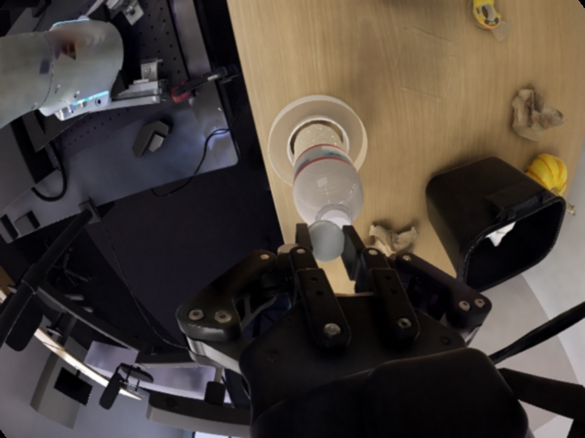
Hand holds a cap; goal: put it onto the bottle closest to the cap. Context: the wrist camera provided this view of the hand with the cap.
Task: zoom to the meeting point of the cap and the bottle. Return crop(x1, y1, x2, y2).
crop(270, 180, 370, 280)
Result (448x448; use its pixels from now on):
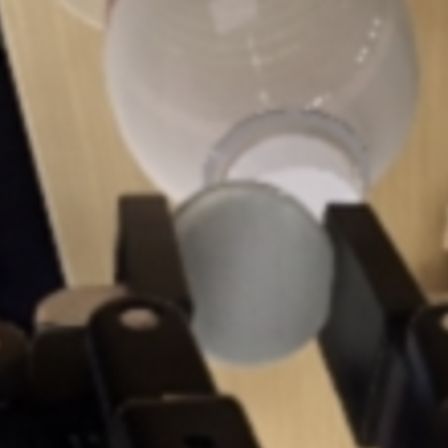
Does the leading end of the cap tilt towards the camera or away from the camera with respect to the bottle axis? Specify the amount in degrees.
away, 30 deg
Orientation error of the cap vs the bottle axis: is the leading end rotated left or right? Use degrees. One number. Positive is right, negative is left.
-9
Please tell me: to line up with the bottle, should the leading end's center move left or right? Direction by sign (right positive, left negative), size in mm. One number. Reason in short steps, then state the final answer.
Leading end at [239, 268], bottle at [294, 223]
Gap along the axis ≈ 8.3 mm
Pushed straight on, it lands at [235, 235]
Its miss has a component of 60.5 px left
Scale that way ≈ 6.11 px/mm
Offset = 60.5 / 6.11 = 9.9 mm
Final answer: 9.9
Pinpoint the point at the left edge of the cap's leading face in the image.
[152, 285]
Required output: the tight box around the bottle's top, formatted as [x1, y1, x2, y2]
[227, 167, 361, 274]
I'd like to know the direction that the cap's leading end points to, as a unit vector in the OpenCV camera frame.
[-0.04, -0.08, 1.00]
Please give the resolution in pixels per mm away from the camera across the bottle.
4.8
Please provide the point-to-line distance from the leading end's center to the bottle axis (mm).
9.9 mm
